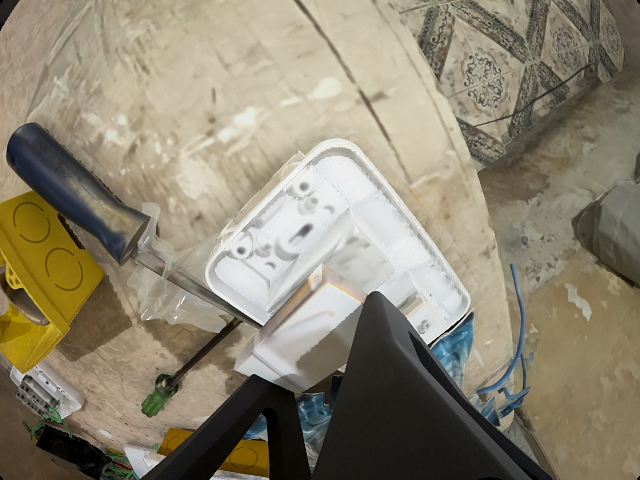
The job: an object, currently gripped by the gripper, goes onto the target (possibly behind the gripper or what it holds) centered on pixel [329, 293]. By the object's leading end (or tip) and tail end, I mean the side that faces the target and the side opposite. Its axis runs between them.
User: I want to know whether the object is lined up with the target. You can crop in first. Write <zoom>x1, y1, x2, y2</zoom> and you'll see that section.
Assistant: <zoom>190, 130, 460, 400</zoom>
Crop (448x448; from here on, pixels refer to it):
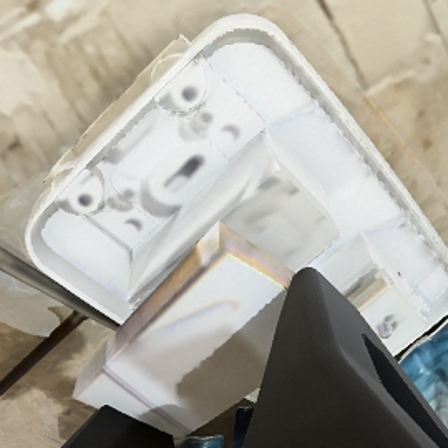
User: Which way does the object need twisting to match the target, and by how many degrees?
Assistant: Clockwise, 8°
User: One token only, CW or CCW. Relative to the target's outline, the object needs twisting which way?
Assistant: CW
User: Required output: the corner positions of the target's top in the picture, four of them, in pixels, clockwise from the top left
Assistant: (122, 303), (279, 167), (343, 235), (194, 350)
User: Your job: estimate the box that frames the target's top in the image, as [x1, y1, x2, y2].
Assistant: [122, 167, 343, 350]
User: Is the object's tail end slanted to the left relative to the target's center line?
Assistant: yes
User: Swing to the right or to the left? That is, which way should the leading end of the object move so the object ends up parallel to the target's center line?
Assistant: left
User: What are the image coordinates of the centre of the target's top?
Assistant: (232, 271)
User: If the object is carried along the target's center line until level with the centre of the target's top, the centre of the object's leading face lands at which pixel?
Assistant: (191, 282)
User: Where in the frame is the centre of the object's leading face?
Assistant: (198, 342)
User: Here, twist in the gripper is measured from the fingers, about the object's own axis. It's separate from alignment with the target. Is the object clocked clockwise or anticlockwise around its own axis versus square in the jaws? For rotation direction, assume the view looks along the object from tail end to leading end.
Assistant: anticlockwise
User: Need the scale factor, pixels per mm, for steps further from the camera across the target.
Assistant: 3.6
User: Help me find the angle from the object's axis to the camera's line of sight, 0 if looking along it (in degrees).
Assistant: 46 degrees
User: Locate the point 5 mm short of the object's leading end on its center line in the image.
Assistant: (197, 361)
